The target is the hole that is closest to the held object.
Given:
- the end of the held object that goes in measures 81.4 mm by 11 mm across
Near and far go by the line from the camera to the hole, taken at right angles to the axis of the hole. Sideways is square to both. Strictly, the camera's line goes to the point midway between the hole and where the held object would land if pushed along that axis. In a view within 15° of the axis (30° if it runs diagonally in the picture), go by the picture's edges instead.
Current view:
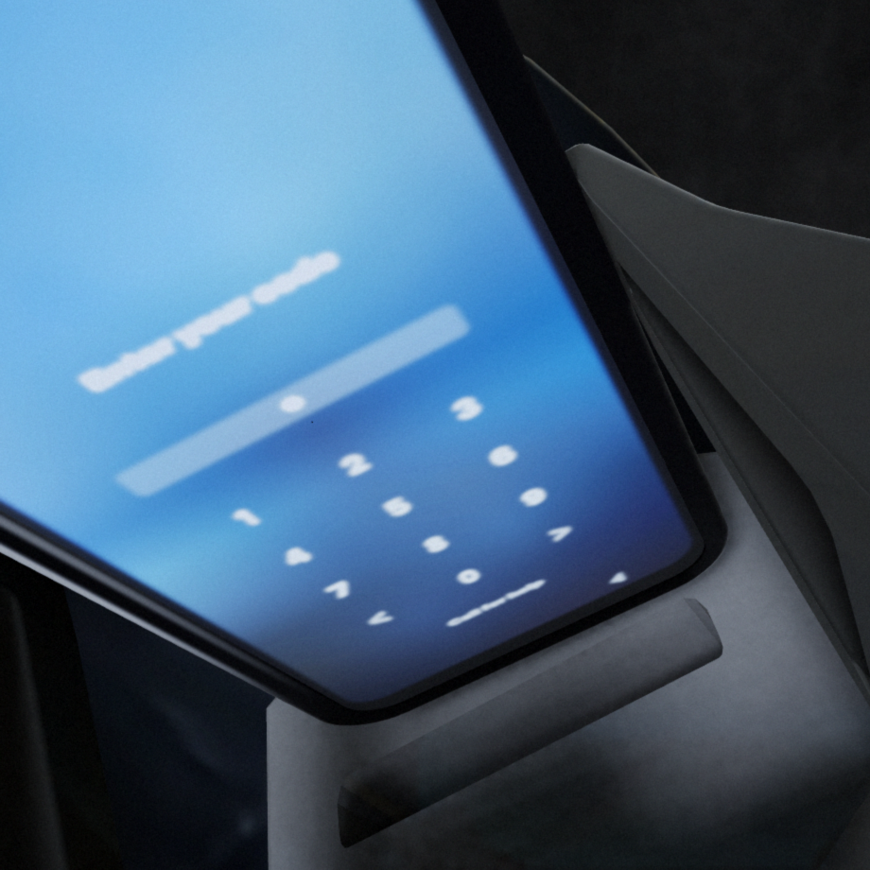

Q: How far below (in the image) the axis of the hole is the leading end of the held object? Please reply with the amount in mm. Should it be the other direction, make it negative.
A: -15

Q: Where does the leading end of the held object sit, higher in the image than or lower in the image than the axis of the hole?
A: higher
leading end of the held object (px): [533, 629]

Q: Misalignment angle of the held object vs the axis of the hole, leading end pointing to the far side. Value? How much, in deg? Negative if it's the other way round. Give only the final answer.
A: 14

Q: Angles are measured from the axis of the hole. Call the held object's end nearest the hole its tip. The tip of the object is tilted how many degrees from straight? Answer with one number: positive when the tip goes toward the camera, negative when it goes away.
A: -14°

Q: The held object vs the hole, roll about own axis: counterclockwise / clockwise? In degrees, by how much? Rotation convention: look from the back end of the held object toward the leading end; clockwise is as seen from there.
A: 0°

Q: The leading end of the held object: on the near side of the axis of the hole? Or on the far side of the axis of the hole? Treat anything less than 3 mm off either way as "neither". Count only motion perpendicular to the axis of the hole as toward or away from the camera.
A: neither
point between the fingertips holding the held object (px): [280, 345]
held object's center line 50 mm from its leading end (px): [423, 518]
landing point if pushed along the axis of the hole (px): [567, 662]

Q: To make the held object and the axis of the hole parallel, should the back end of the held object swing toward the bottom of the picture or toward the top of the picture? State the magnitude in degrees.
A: 0°
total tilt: 14°
